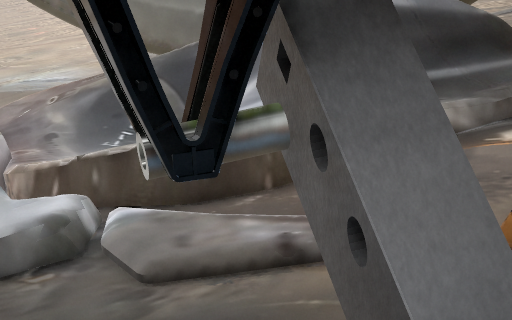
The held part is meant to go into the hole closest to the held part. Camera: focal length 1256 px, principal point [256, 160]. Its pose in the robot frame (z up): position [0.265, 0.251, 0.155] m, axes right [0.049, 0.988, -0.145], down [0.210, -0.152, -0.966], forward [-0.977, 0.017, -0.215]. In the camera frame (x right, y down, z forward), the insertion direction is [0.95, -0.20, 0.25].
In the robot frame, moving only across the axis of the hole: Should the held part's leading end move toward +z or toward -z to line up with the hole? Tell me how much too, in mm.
-z, 7.2 mm
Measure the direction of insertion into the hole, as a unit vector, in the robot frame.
[-0.24, 0.97, 0.00]
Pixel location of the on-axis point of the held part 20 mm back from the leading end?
[216, 140]
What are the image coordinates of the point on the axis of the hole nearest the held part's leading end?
[292, 153]
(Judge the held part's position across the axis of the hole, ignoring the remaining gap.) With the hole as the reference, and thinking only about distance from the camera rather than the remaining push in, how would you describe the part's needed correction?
Closer to the camera
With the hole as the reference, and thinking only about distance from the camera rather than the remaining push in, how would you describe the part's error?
Further from the camera than the target
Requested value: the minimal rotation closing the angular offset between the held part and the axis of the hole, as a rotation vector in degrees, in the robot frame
[-1, 0, 0]
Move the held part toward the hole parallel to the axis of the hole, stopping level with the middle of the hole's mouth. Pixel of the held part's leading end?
[308, 120]
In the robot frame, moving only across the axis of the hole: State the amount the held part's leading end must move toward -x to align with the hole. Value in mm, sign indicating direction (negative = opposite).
-6.4
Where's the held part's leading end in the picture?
[281, 126]
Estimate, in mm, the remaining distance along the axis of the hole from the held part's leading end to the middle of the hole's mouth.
8.1 mm
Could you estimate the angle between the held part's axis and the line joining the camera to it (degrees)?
74°
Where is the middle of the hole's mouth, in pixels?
[318, 147]
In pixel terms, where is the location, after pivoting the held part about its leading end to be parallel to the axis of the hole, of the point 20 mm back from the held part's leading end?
[216, 139]
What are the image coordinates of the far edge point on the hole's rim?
[311, 149]
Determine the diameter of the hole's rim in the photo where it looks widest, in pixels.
50 px
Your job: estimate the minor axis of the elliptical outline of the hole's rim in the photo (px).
15 px
